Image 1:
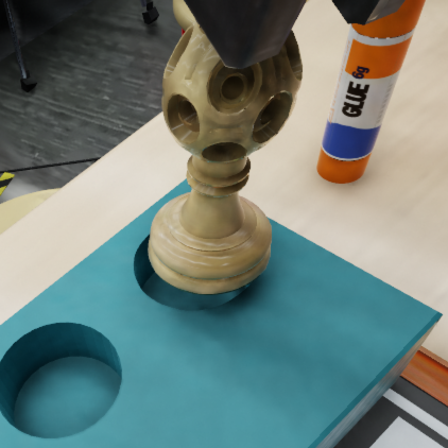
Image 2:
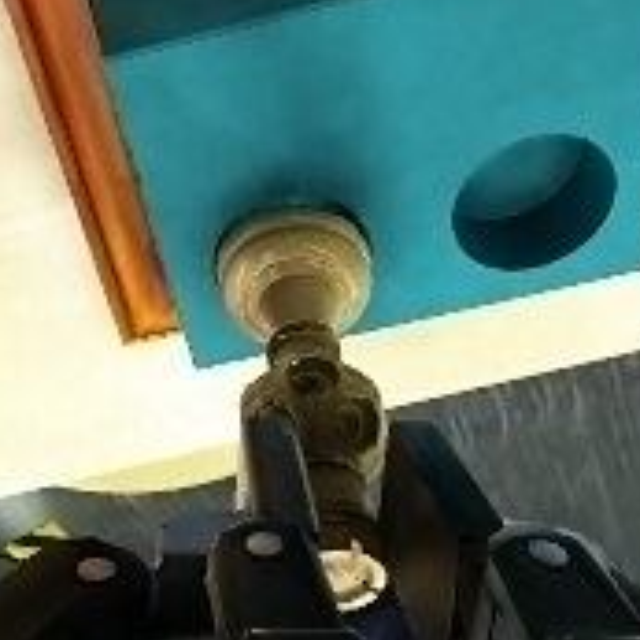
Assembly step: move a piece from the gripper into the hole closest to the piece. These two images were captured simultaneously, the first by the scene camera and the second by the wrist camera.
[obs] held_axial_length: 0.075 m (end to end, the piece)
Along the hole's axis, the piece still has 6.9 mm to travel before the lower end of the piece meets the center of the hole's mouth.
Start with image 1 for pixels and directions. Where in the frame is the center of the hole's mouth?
x=193, y=261
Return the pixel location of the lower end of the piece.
x=207, y=251
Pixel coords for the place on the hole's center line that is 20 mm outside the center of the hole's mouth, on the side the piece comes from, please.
x=193, y=207
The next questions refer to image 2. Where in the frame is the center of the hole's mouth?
x=291, y=261
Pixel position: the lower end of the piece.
x=291, y=266
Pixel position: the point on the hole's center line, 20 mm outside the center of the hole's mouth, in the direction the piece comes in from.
x=307, y=325
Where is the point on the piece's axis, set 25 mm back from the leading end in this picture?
x=303, y=353
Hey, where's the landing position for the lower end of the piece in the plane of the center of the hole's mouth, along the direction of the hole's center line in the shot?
x=286, y=245
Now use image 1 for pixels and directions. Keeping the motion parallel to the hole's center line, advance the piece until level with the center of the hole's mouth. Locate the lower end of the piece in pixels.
x=206, y=268
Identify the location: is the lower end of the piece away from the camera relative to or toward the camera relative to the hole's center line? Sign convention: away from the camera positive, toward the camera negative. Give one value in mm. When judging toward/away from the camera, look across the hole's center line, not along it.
-3
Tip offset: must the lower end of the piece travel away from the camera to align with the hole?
Yes
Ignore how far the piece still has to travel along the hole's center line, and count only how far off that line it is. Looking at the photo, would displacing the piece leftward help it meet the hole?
Yes
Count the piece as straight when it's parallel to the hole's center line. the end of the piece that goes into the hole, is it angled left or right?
left
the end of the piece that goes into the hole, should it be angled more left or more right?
right
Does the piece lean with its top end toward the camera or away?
away
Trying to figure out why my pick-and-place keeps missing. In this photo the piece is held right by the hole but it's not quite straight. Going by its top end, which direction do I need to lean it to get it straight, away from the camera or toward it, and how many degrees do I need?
Toward the camera, 3°
